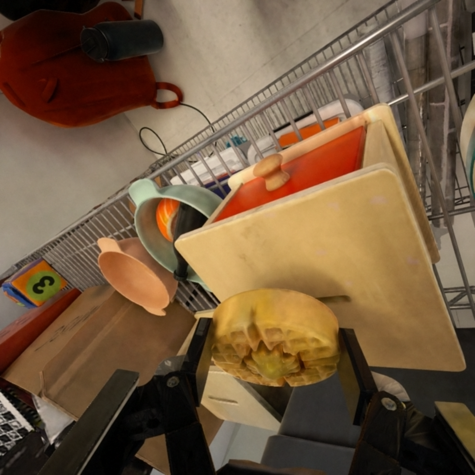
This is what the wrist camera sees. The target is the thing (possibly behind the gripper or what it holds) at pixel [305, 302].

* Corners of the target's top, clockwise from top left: (169, 243), (394, 163), (469, 373), (268, 360)
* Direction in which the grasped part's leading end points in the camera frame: [0.12, -0.65, 0.75]
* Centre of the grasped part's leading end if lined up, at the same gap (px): (296, 339)
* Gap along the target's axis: 28.9 mm
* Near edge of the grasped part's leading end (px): (281, 286)
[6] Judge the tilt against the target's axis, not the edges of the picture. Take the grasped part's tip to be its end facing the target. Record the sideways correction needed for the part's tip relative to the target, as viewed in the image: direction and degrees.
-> Right, 15°
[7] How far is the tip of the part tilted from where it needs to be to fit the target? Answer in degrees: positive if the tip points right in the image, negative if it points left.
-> -15°
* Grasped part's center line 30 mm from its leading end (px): (271, 375)
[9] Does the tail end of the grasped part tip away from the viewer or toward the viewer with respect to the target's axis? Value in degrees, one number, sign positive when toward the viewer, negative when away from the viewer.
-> 1
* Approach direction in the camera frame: [0.37, -0.61, 0.70]
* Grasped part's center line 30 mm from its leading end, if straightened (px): (257, 372)
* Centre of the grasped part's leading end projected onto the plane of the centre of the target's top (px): (285, 288)
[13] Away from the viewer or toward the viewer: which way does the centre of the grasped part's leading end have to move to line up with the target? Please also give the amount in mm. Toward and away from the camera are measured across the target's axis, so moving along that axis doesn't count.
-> Away, 6.7 mm
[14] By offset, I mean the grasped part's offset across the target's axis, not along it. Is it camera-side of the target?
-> Yes.
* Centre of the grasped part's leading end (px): (273, 324)
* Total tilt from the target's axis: 15 degrees
